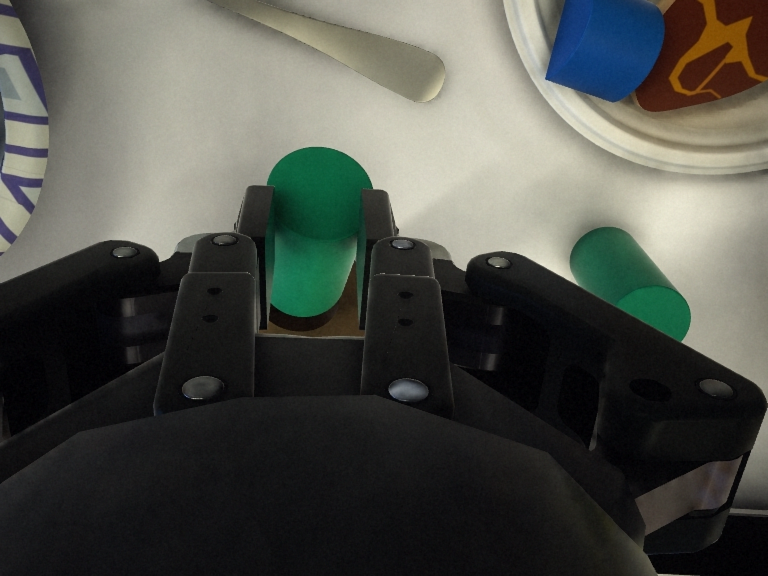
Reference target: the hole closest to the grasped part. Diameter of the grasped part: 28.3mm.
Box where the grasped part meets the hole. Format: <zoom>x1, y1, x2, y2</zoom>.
<zoom>180, 130, 460, 410</zoom>
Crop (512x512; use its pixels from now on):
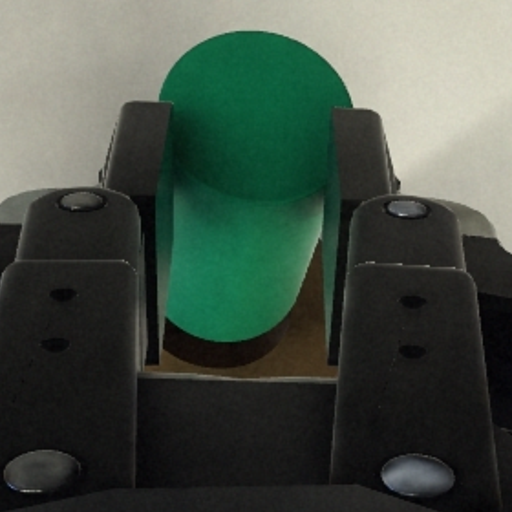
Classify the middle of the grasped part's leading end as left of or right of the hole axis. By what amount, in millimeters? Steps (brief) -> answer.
Leading end at (224, 269), hole at (214, 301)
Gap along the axis ≈ 10.2 mm
Pushed straight in, it lands at (216, 299)
Its miss has a component of 1.4 px right
Scale that way ≈ 5.35 px/mm
Offset = 1.4 / 5.35 = 0.3 mm
Final answer: right, 0.3 mm
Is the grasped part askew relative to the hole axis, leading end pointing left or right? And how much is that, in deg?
right, 1 degree
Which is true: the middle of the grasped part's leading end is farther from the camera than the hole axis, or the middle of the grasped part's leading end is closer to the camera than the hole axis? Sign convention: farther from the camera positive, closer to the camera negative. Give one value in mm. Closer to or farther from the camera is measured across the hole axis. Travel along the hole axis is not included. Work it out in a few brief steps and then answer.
Leading end at (224, 269), hole at (214, 301)
Gap along the axis ≈ 10.2 mm
Pushed straight in, it lands at (216, 299)
Its miss has a component of 1.8 px farther from the camera
Scale that way ≈ 4.42 px/mm
Offset = 1.8 / 4.42 = 0.4 mm
Final answer: 0.4
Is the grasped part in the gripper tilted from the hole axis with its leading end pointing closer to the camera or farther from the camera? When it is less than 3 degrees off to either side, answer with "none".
farther
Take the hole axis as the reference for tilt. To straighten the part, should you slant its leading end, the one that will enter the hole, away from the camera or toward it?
toward
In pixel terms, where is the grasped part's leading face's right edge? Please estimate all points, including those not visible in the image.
(299, 288)
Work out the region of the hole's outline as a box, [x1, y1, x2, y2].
[136, 238, 290, 368]
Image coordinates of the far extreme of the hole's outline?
(230, 240)
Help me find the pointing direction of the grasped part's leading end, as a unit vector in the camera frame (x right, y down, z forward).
[-0.18, 0.36, 0.91]
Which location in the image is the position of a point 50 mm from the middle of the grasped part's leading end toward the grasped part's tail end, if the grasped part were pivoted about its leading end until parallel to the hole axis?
(273, 85)
